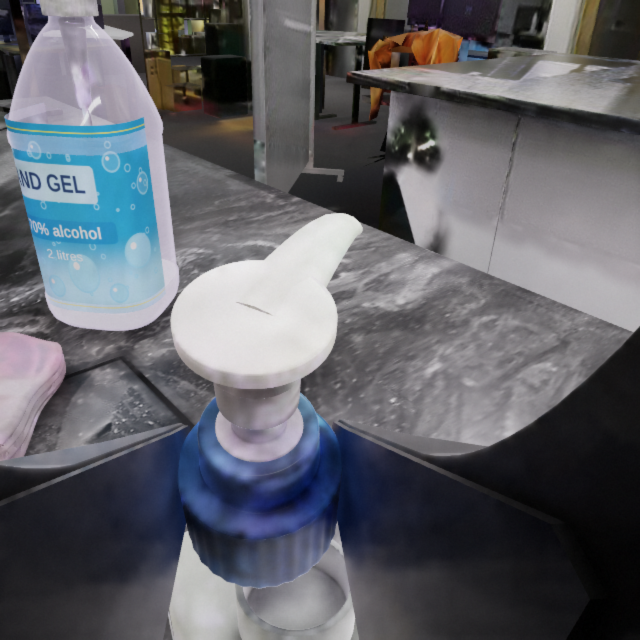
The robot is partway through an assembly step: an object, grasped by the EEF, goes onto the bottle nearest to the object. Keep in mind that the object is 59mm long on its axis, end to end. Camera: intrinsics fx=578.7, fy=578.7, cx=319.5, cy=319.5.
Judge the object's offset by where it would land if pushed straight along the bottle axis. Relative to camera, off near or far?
Far

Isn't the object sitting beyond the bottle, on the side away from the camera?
Yes

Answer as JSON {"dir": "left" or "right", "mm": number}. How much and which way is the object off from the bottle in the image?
{"dir": "left", "mm": 6.8}

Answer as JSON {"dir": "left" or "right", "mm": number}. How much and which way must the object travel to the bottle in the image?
{"dir": "right", "mm": 6.8}

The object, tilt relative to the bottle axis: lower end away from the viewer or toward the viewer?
Away

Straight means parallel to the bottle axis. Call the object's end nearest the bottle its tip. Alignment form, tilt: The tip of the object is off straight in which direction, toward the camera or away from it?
The tip is off straight by 13.7° away from the camera.
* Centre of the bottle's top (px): (296, 577)
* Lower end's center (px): (263, 514)
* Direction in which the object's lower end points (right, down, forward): [-0.05, 0.72, 0.69]
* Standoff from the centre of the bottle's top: 15.9 mm
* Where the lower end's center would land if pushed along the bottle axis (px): (265, 565)
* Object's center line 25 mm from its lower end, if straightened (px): (261, 420)
